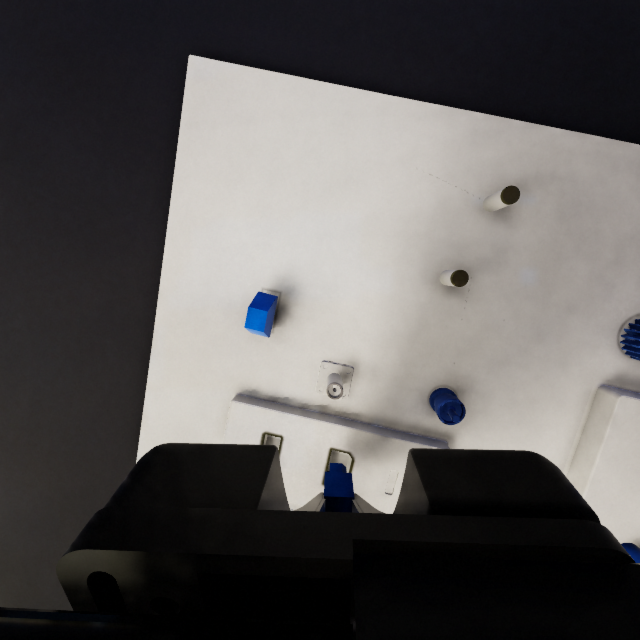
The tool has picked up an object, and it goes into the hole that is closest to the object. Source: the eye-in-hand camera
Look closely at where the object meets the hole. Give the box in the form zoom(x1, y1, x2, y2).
zoom(260, 430, 380, 550)
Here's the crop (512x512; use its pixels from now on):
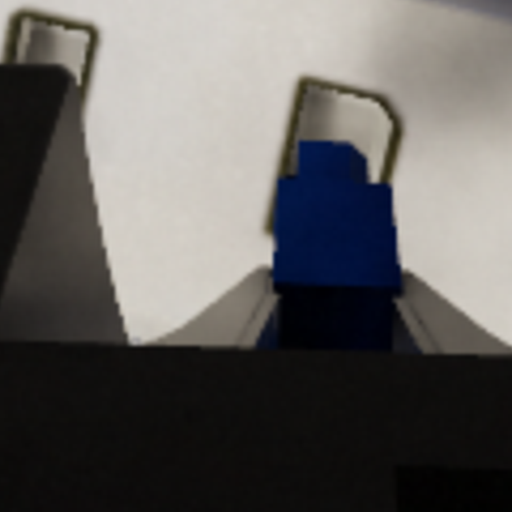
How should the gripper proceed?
Twist the object 11° clockwise, as seen from its back end. Move the object 0.47 cm farther from the camera. Then push it straight in.
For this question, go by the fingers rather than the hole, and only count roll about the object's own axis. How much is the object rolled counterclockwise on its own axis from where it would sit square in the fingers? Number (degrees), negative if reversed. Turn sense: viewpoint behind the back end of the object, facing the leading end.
0
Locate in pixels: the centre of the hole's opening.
(335, 168)
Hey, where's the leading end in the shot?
(332, 208)
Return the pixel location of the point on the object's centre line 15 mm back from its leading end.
(333, 303)
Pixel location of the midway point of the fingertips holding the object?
(327, 305)
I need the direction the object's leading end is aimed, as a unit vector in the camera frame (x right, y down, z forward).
[0.04, -0.16, 0.99]
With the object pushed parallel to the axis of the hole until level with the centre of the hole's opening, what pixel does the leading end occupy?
(333, 133)
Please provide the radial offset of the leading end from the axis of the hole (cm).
0.47
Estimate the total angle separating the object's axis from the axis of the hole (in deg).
1
